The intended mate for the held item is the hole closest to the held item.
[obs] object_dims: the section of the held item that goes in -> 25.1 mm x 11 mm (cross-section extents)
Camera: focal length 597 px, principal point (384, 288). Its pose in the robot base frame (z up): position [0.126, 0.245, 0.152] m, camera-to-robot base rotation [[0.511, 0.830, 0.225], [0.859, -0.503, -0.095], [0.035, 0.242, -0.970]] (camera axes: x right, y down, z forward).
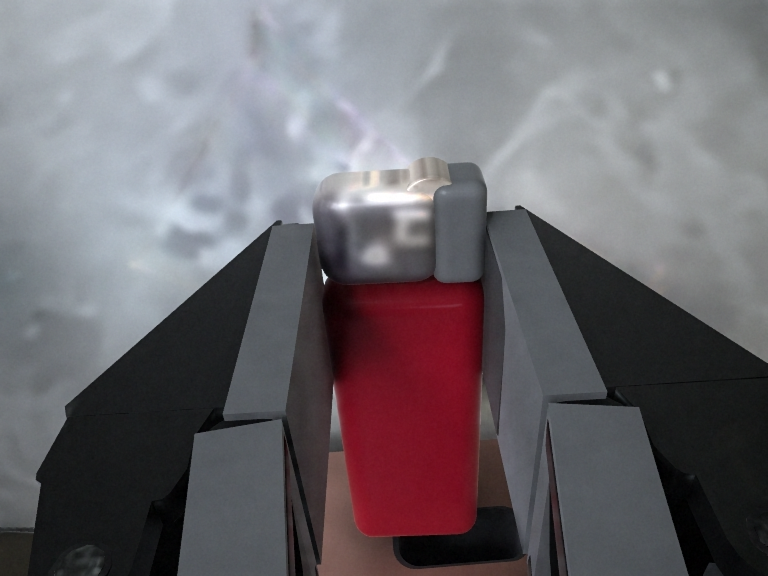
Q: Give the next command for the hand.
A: Turn the held item 3° counterclockwise, as seen from its back end. Move the held item 9.3 mm right and 1.5 mm to the near side. Then guide it straight in.
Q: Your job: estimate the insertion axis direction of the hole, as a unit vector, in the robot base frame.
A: [0.84, -0.42, -0.35]
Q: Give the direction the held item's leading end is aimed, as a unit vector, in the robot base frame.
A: [0.84, -0.42, -0.36]
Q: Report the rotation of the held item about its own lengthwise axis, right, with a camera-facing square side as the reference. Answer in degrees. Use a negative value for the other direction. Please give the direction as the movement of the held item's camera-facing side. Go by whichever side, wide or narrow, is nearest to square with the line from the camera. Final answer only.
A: 0
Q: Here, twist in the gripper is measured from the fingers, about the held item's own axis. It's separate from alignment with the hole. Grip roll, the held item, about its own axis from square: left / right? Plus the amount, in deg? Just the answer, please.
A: 1° left
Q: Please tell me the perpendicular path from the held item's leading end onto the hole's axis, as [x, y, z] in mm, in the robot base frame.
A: [4.9, 7.7, 2.5]
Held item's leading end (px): (415, 519)
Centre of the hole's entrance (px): (459, 536)
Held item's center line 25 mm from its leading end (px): (411, 439)
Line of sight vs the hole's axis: 33°
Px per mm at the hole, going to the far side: 4.4
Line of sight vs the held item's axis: 34°
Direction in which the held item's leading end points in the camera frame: [0.06, 0.82, 0.57]
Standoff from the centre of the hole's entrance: 3.2 mm
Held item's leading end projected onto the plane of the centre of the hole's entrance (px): (415, 528)
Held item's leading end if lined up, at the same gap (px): (460, 527)
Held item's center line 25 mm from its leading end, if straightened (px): (411, 439)
